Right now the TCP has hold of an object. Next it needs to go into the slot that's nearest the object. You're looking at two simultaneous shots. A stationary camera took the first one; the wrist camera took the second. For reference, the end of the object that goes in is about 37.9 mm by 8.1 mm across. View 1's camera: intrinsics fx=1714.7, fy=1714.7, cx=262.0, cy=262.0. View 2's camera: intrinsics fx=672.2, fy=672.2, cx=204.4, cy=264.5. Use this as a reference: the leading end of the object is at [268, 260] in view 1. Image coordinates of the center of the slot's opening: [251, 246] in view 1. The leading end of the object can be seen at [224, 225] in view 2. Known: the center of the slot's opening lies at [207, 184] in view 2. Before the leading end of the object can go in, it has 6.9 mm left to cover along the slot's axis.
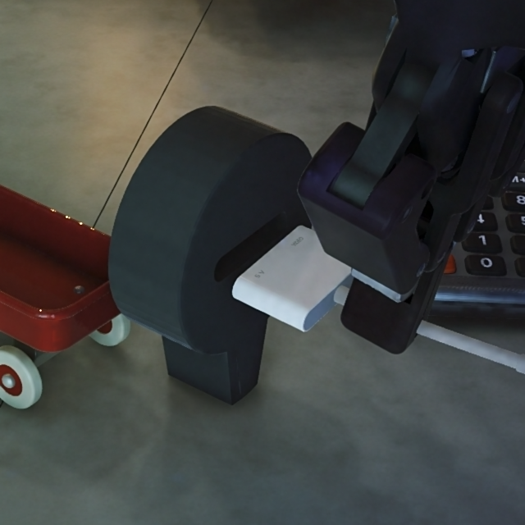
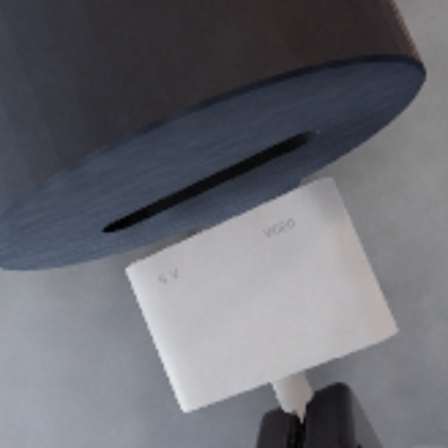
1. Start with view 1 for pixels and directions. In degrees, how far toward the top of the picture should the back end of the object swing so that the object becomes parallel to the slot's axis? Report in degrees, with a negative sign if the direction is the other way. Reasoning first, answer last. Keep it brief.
Leading end at [268, 260]
50 mm back along its center line: [405, 324]
If it were straight, that would be at [406, 320]
The difference has a component of 4.5 px toward the bottom of the picture
At about 3.39 px/mm, that's 4.5 / 3.39 = 1.3 mm
Its back end leans asin(1.3 / 50) = 1° that way, so its leading end points toward the top of the picture
Answer: 1
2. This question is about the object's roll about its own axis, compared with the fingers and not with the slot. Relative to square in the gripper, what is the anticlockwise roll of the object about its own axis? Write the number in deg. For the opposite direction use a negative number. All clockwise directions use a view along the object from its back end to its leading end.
3
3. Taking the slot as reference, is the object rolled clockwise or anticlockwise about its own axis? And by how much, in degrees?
anticlockwise, 4°
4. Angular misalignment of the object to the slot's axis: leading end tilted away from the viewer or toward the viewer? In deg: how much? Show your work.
Leading end at [268, 260]
50 mm back along its center line: [405, 324]
If it were straight, that would be at [406, 320]
The difference has a component of 0.9 px away from the viewer
At about 1.28 px/mm, that's 0.9 / 1.28 = 0.7 mm
Its back end leans asin(0.7 / 50) = 1° that way, so its leading end points toward the viewer
Answer: toward, 1°
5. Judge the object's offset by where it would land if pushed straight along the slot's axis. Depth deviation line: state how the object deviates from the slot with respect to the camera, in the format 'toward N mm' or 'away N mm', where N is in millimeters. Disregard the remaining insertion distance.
away 1.2 mm
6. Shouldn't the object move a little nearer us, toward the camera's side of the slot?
Yes
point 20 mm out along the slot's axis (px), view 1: [304, 269]
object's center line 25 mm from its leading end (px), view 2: [283, 367]
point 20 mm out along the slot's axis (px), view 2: [254, 298]
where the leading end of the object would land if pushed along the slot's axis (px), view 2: [208, 187]
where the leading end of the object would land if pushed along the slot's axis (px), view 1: [250, 253]
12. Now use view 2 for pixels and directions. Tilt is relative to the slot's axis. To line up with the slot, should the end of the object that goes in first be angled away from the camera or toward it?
away
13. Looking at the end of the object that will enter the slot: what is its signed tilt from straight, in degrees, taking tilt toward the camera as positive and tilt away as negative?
2°
